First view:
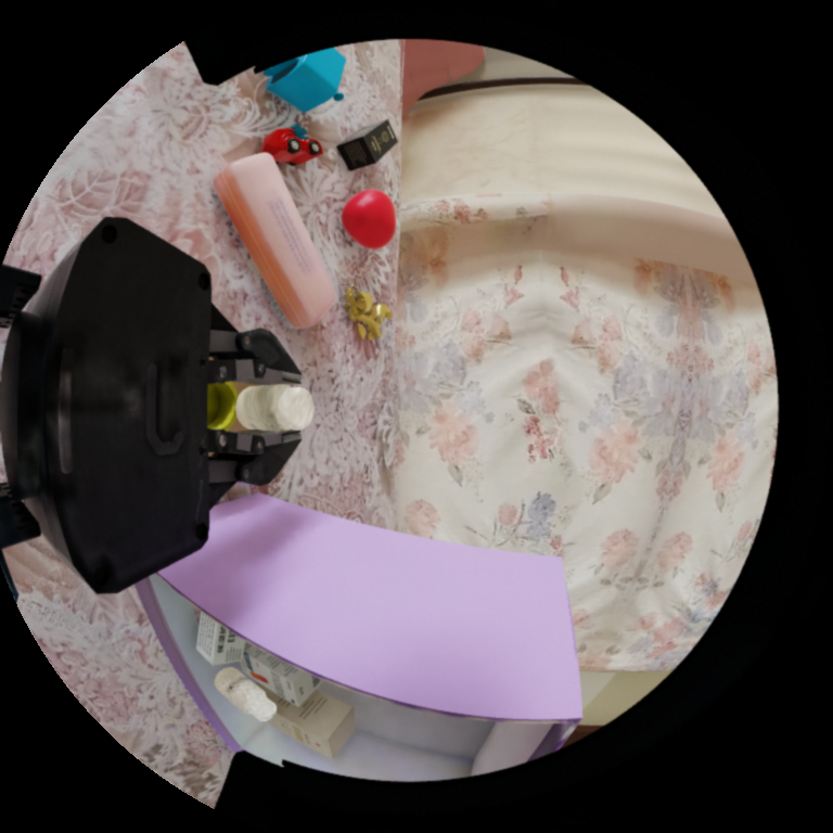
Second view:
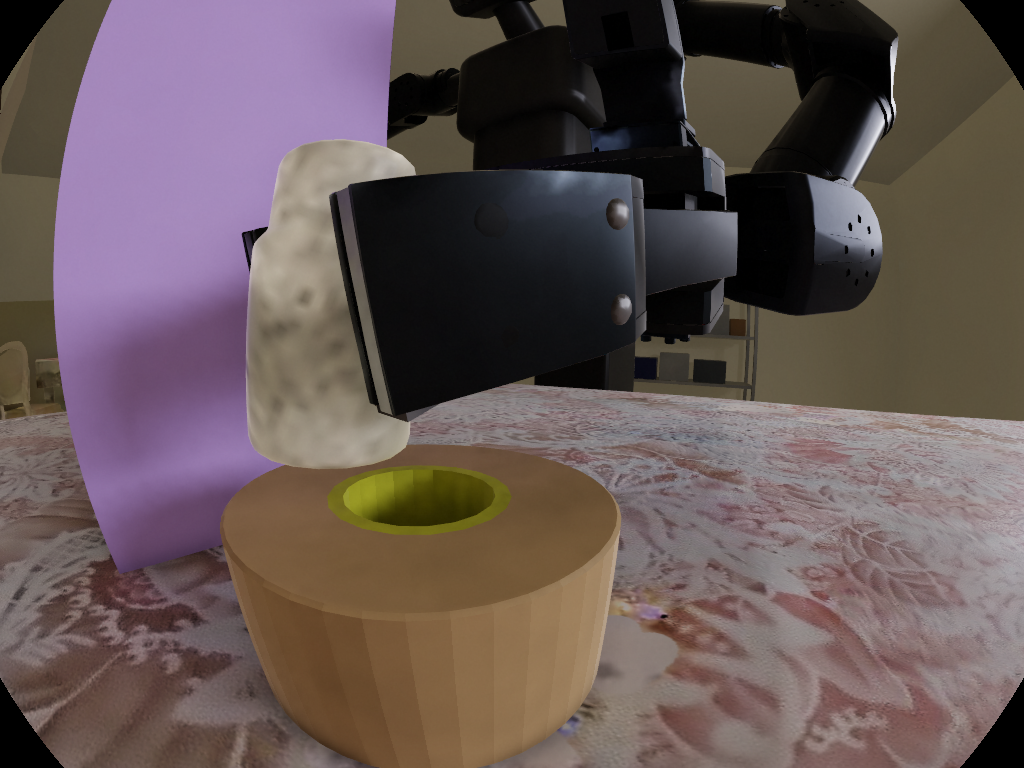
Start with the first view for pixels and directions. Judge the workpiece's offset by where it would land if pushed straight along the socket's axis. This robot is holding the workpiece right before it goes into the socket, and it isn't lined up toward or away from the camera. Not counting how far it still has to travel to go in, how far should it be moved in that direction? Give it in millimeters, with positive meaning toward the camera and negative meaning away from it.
+19 mm

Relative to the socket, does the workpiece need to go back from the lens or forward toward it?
Forward toward the lens, 19 mm.

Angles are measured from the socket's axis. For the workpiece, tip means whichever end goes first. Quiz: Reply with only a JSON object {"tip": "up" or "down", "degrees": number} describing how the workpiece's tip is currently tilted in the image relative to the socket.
{"tip": "down", "degrees": 4}
